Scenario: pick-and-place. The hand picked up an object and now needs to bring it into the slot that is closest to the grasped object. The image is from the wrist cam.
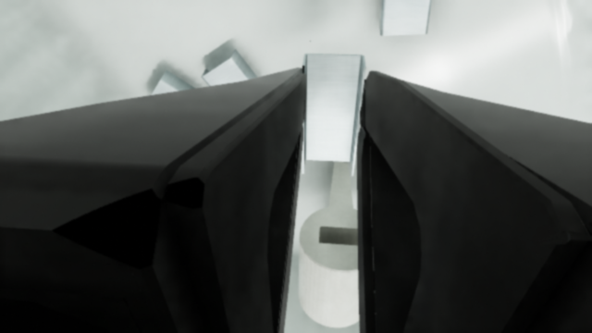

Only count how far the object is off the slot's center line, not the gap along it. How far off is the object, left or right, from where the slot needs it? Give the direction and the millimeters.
6 mm left

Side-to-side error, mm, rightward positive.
-6 mm

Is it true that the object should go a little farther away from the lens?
Yes

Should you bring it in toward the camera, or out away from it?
Out away from it

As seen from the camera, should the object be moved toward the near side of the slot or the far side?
far
